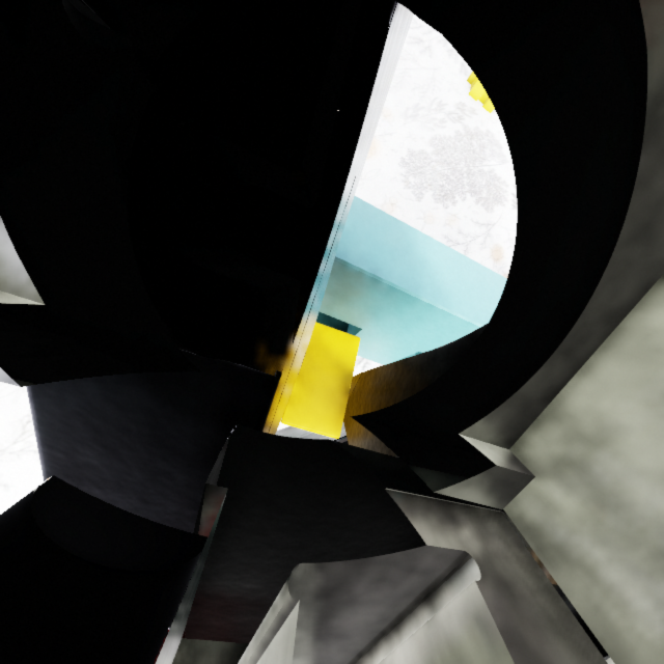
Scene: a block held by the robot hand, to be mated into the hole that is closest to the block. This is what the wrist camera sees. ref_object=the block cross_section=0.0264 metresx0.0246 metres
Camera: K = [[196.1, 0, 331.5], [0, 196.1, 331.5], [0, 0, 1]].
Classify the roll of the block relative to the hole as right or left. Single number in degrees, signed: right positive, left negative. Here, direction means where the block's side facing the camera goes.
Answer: -4
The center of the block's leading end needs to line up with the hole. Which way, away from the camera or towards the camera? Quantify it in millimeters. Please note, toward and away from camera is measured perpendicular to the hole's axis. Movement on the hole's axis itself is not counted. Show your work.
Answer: Leading end at [332, 337], hole at [330, 329]
Gap along the axis ≈ 2.6 mm
Pushed straight in, it lands at [333, 333]
Its miss has a component of 3.3 px away from the camera
Scale that way ≈ 0.79 px/mm
Offset = 3.3 / 0.79 = 4.2 mm
Final answer: Towards, 4.2 mm
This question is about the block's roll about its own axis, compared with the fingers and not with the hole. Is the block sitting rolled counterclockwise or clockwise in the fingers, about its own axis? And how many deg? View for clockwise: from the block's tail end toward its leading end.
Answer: Counterclockwise, 1°
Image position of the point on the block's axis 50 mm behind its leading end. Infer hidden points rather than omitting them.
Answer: [306, 429]
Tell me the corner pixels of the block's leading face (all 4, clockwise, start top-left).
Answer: [314, 320], [361, 337], [346, 350], [308, 337]
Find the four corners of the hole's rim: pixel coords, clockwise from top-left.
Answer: [314, 309], [362, 329], [344, 344], [303, 329]
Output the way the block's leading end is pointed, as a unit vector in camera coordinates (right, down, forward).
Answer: [0.25, -0.87, 0.43]
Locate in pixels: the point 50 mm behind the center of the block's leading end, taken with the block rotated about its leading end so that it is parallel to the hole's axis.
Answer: [308, 429]
